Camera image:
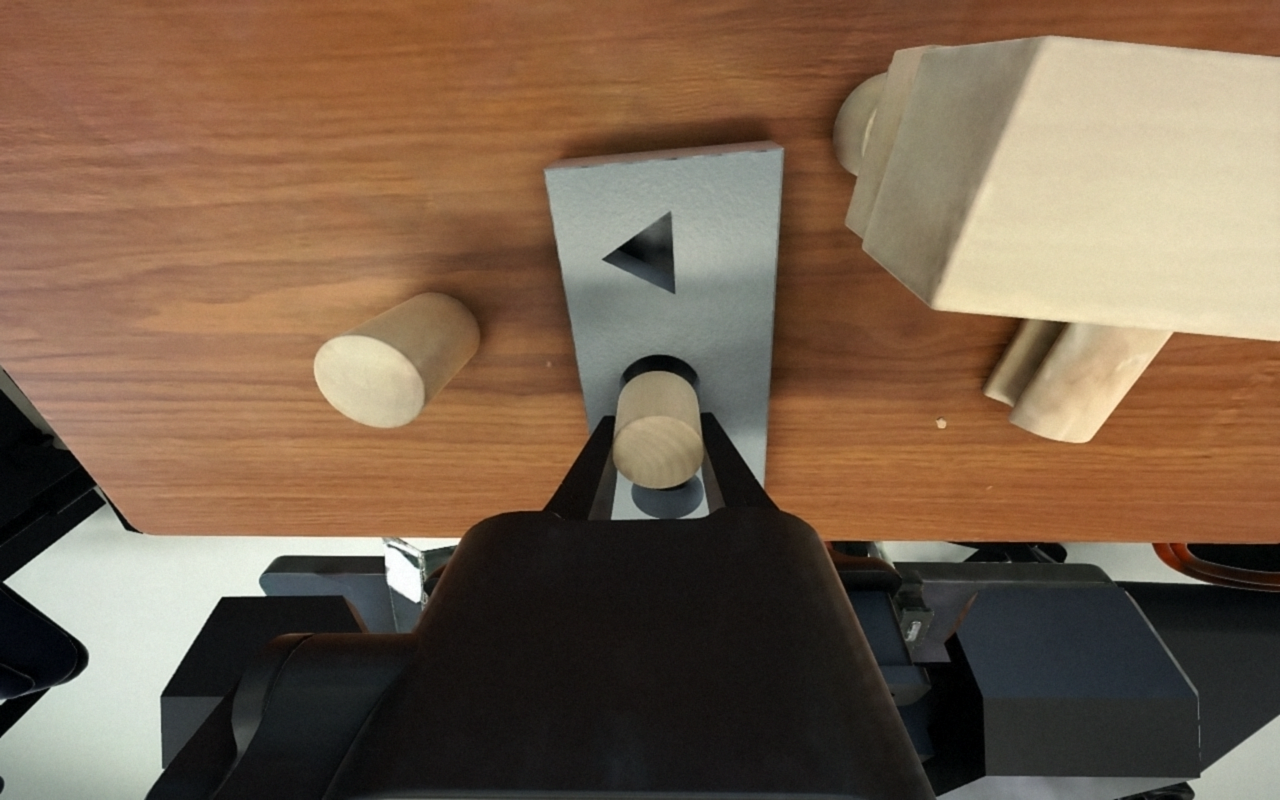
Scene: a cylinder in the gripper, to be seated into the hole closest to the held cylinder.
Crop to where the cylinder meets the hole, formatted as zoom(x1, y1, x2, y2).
zoom(560, 300, 760, 500)
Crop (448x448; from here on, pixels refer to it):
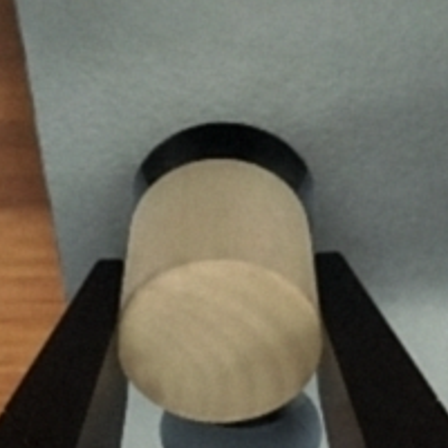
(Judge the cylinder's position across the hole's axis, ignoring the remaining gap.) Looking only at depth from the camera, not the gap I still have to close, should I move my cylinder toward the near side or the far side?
Toward the near side.
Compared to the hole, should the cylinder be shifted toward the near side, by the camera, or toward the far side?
Toward the near side, 2.5 mm.
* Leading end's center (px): (219,235)
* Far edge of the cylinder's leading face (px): (218,307)
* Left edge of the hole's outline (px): (129,203)
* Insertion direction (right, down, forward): [0.04, -0.54, 0.84]
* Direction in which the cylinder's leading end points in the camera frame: [0.03, -0.53, 0.85]
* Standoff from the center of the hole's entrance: 5.1 mm
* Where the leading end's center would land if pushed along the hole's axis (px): (219,218)
